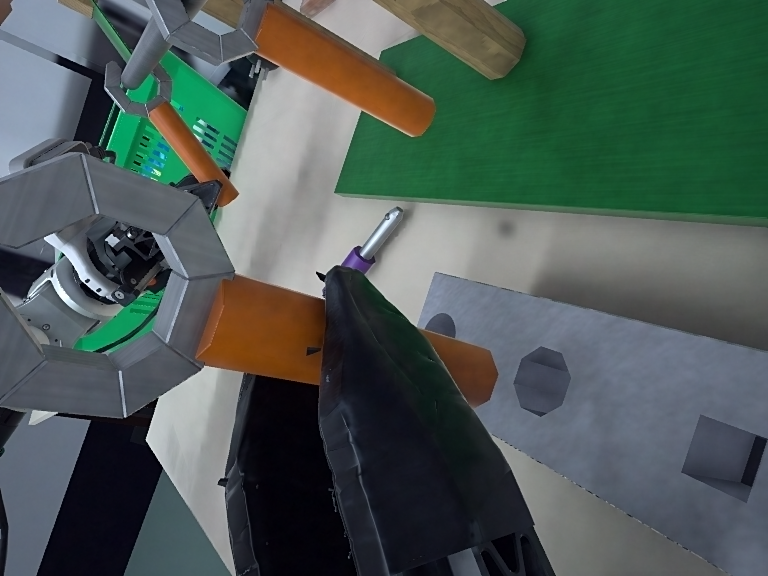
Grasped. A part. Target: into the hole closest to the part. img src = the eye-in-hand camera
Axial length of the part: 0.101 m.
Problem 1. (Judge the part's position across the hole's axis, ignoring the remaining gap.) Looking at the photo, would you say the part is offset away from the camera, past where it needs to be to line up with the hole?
No
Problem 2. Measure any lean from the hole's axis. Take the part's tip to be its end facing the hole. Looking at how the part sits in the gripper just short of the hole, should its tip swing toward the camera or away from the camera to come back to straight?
Its tip should swing 8° toward the camera.
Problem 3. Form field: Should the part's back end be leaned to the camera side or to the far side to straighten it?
The back end should be leaned 8° to the far side.
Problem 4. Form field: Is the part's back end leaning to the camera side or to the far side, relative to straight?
The back end leans 8° to the camera side.
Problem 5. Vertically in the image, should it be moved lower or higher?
Higher
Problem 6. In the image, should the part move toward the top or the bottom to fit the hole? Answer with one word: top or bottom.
top
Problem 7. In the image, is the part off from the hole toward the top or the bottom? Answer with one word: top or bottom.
bottom
